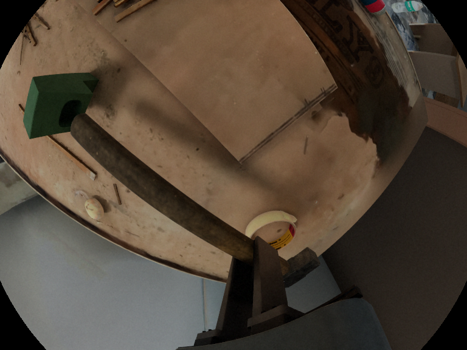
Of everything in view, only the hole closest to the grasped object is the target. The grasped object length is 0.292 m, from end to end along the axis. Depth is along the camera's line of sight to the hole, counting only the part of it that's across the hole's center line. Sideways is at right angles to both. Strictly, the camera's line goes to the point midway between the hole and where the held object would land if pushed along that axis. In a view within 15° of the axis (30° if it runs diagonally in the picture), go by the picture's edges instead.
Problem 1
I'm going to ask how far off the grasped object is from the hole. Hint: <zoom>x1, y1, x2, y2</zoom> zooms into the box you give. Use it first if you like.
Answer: <zoom>20, 60, 150, 190</zoom>
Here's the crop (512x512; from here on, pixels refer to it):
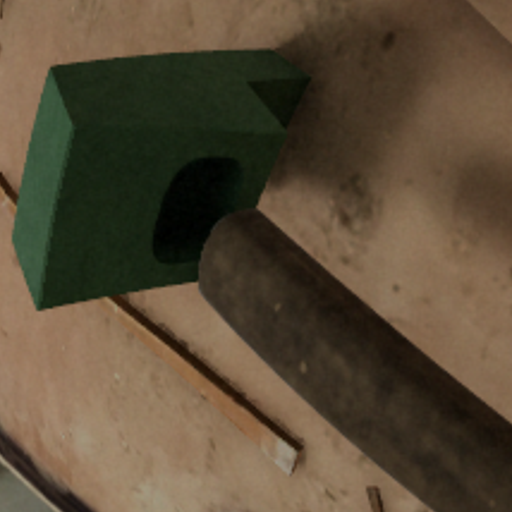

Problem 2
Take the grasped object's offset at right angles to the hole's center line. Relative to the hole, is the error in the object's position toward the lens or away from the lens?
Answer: Away from the lens

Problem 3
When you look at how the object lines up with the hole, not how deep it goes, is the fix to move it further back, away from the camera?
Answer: No

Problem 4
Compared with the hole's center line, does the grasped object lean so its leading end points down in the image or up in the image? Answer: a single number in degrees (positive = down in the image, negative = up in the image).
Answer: 8

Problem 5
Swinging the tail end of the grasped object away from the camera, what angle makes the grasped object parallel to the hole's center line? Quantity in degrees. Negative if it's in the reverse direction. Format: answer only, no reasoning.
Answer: -7

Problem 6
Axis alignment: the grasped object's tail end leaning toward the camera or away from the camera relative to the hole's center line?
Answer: away
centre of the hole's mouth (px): [197, 211]
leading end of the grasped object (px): [222, 245]
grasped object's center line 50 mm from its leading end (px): [351, 367]
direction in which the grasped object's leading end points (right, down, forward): [-0.76, -0.60, -0.26]
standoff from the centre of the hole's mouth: 0.012 m
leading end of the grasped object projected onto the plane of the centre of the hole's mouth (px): [204, 218]
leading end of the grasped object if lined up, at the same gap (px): [215, 239]
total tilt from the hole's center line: 11°
